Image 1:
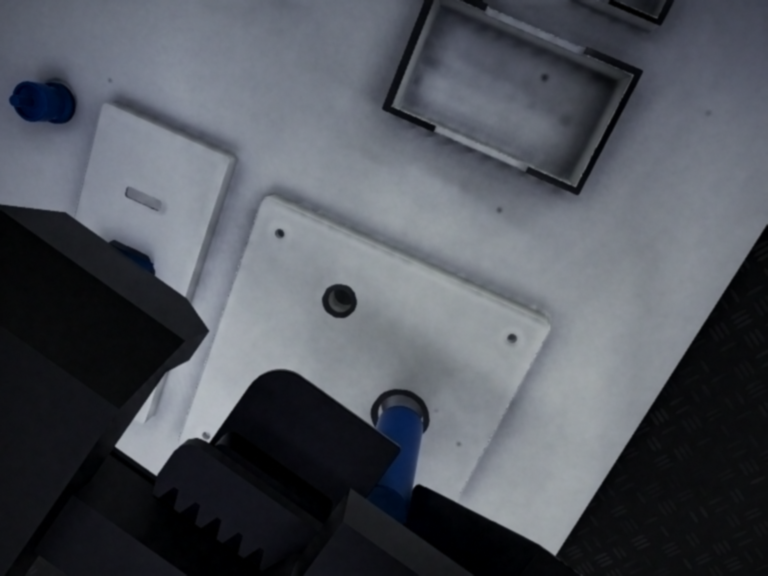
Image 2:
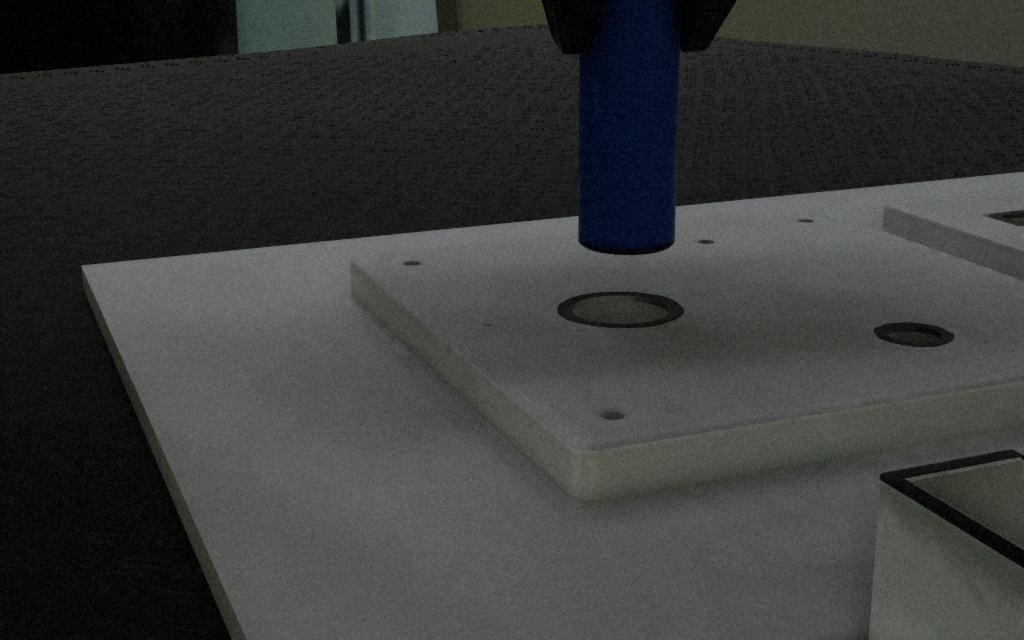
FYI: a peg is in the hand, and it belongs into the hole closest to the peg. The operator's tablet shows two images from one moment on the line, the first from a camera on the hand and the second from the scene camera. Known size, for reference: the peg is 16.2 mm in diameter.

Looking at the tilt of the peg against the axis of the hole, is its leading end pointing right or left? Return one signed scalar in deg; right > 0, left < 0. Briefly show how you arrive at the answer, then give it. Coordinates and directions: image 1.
Leading end at (400, 426)
30 mm back along its center line: (388, 472)
If it were straight, that would be at (387, 473)
The difference has a component of 0.8 px right
At about 3.29 px/mm, that's 0.8 / 3.29 = 0.2 mm
Its rear end leans asin(0.2 / 30) = 0° that way
So: 0

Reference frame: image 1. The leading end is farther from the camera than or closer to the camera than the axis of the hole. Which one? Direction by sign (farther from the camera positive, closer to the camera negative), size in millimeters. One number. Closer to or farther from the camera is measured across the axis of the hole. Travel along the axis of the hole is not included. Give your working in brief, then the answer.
Image 1: leading end at (400, 426), hole at (400, 415)
Image 2: leading end at (626, 243), hole at (620, 309)
Let g be the gap along the axis, d the offset away from image 1's camera, and s the offset to the right in image 1
s ≈ 1.0 mm
In image 1 it looks 3.4 mm out along the axis: 0.48 g + 0.88 d = 3.4
In image 2 it looks 11.2 mm out along the axis: 0.96 g + 0.23 d - 0.17 s = 11.2
Solving: g = 12.6 mm, d = -3.0 mm
So: -3.0

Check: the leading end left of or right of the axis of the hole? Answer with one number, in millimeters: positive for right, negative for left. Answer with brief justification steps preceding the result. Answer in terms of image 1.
Leading end at (400, 426), hole at (400, 415)
Gap along the axis ≈ 12.6 mm
Pushed straight in, it lands at (404, 409)
Its miss has a component of 2.7 px right
Scale that way ≈ 2.68 px/mm
Offset = 2.7 / 2.68 = 1.0 mm
So: 1.0
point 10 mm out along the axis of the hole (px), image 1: (396, 428)
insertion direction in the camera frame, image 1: [0.16, -0.26, 0.95]
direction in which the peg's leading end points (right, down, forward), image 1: [0.15, -0.25, 0.96]
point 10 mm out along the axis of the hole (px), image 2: (621, 253)
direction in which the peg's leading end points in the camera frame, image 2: [0.01, 0.95, 0.31]
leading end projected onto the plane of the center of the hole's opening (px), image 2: (625, 314)

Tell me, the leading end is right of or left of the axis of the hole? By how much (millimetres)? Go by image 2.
0.9 mm right

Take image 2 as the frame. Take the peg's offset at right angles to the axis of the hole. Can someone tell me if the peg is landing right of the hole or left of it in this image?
It's landing right of it.
